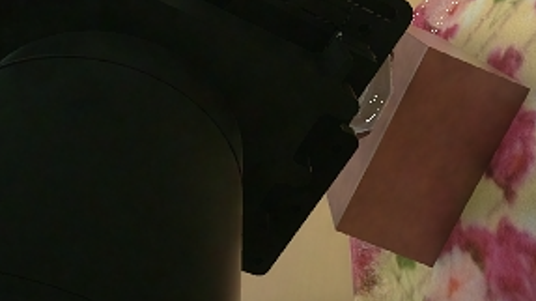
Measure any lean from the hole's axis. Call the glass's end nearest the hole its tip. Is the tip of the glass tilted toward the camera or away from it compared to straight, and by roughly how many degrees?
Away from the camera, 16°
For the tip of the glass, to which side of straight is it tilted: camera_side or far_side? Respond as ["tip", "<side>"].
["tip", "far_side"]
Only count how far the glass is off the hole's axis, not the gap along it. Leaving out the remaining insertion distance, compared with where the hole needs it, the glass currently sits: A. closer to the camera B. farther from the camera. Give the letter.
A
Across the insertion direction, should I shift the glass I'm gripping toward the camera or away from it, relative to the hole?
I should shift it away from the camera.
